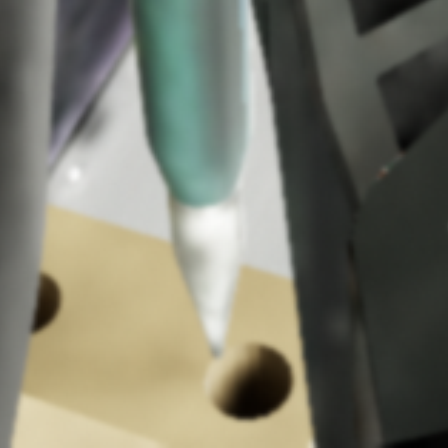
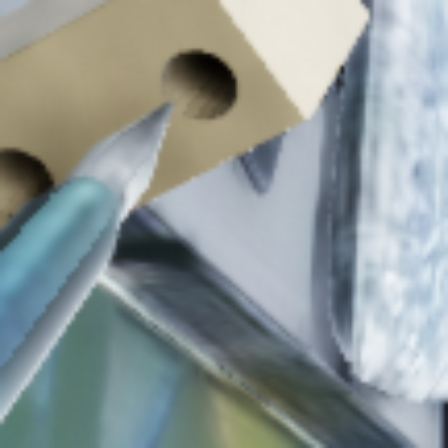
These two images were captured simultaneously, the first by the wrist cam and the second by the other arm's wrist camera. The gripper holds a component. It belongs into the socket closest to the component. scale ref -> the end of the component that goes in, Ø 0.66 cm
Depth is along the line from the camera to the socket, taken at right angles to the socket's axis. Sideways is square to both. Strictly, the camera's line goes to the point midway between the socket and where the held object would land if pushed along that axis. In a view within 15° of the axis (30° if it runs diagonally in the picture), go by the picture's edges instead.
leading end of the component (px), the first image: [217, 354]
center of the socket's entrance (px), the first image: [249, 380]
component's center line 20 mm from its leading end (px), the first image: [205, 199]
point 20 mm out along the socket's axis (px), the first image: [242, 228]
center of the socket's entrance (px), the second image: [199, 85]
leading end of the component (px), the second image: [168, 105]
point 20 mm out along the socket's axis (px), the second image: [135, 170]
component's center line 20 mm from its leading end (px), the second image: [97, 194]
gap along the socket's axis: 2.0 mm
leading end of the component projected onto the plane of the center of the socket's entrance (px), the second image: [174, 97]
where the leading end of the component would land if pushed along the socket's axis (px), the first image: [218, 369]
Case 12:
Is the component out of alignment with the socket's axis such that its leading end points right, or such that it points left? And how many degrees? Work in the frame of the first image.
1° right
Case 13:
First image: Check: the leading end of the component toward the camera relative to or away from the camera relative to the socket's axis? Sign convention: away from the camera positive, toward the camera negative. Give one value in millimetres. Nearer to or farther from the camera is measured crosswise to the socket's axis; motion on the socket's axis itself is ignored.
1.5
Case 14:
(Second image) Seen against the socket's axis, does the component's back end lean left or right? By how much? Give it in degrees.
1° left
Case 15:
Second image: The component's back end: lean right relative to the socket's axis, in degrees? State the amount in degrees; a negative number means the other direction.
-1
